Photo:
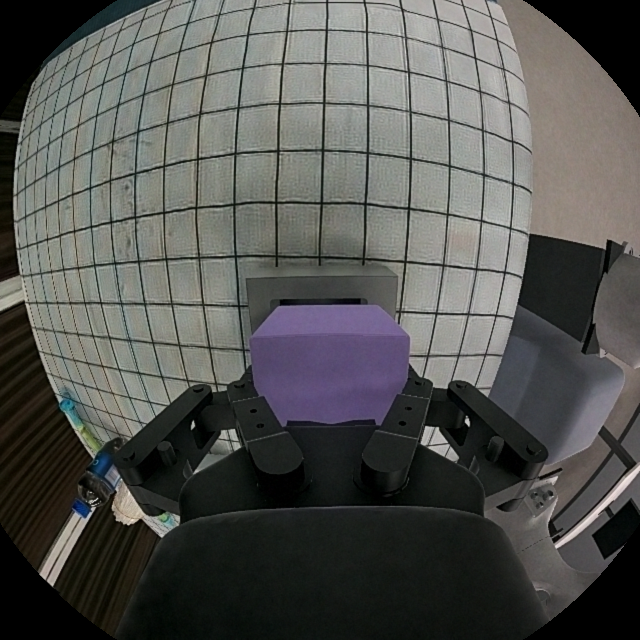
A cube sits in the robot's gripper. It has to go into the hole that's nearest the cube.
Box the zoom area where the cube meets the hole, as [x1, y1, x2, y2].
[250, 230, 450, 430]
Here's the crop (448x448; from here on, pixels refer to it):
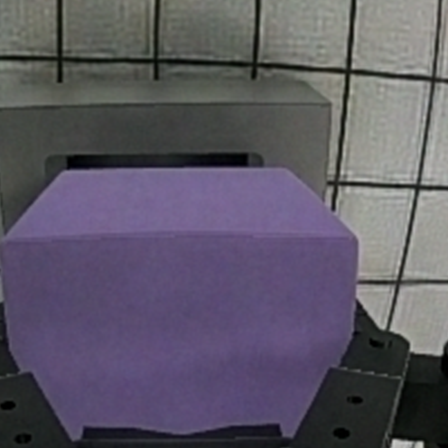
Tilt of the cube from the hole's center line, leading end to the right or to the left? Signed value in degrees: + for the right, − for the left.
0
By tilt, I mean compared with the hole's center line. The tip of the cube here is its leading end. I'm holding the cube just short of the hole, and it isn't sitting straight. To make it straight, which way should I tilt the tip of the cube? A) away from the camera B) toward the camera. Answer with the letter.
B
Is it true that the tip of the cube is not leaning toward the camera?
Yes
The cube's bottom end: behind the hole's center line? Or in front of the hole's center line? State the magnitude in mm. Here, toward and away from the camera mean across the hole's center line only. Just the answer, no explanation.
1.0 mm in front
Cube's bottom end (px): [177, 275]
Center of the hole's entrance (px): [155, 252]
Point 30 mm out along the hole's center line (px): [153, 297]
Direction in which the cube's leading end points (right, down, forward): [0.02, -0.24, 0.97]
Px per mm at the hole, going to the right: 2.9
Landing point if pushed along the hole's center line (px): [177, 250]
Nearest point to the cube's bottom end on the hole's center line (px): [154, 277]
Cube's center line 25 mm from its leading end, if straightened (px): [178, 318]
